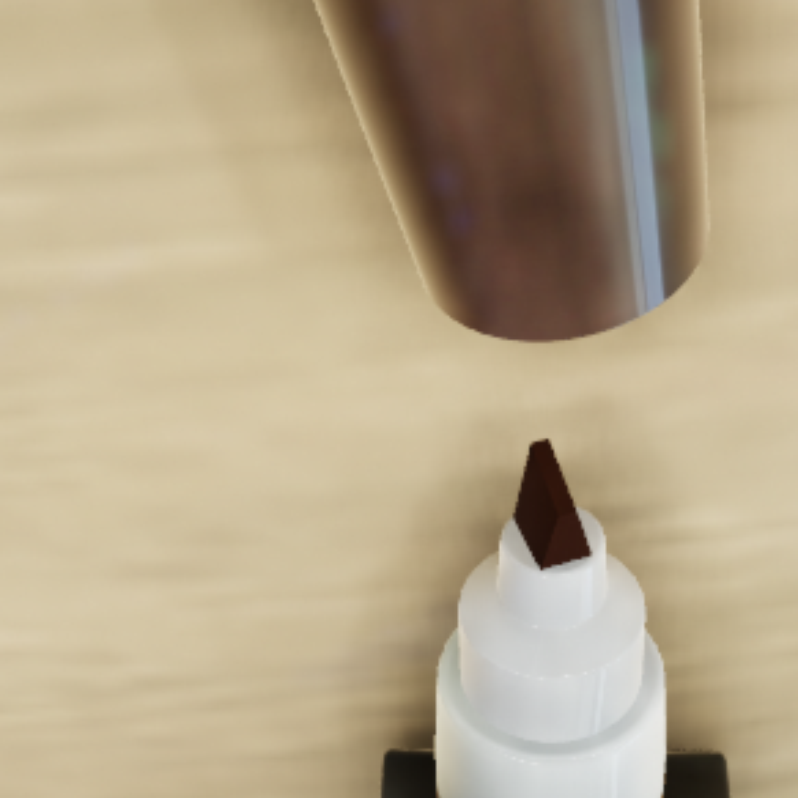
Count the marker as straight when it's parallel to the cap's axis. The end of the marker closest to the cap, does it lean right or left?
It leans right.

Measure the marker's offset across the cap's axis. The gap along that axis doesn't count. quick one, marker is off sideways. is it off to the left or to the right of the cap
to the left

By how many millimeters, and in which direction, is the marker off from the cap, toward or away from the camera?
3.8 mm away from the camera
